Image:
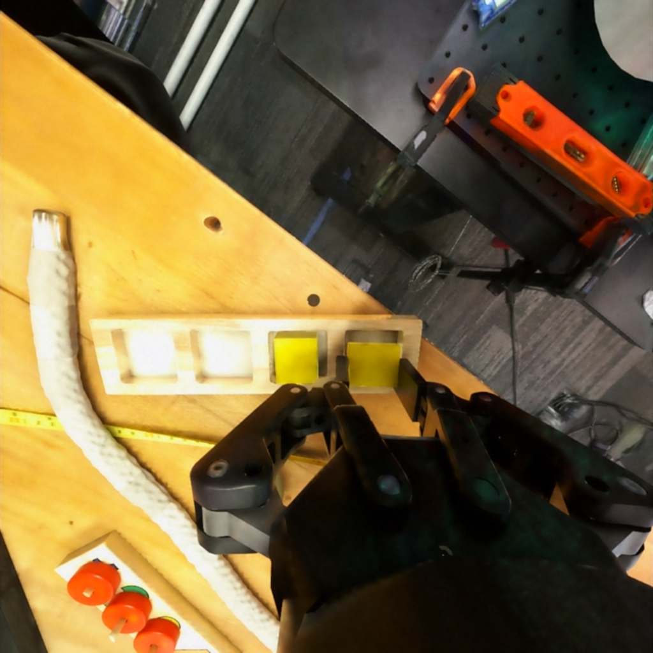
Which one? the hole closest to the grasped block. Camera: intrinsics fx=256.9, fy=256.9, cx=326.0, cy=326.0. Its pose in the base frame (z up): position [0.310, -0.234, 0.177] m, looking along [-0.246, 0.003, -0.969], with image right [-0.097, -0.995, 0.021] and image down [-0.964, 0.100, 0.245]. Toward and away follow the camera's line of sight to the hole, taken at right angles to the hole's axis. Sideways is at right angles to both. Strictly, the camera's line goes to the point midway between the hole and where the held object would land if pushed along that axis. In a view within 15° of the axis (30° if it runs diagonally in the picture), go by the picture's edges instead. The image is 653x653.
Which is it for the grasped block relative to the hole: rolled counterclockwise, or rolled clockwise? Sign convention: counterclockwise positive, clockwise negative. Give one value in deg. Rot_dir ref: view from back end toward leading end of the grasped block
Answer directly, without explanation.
-0.9
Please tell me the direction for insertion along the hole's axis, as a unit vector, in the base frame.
[0.00, 0.00, -1.00]
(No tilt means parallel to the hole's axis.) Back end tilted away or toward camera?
toward
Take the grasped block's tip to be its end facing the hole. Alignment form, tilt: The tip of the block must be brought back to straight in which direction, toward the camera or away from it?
The tip must be brought back 9.3° toward the camera.
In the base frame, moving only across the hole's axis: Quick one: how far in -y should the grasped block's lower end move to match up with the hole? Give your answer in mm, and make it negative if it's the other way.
2.7
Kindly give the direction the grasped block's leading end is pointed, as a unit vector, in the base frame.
[-0.17, -0.01, -0.99]
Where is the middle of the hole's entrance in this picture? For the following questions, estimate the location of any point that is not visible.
(372, 357)
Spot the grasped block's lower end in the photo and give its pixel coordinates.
(370, 362)
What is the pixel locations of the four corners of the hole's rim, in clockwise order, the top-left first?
(344, 329), (404, 330), (399, 383), (342, 383)
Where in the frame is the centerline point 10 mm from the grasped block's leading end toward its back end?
(373, 365)
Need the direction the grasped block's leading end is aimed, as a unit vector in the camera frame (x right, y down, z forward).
[0.00, -0.08, 1.00]
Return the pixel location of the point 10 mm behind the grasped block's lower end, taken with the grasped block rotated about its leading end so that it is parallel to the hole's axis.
(373, 368)
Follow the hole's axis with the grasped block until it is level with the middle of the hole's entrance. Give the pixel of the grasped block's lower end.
(368, 358)
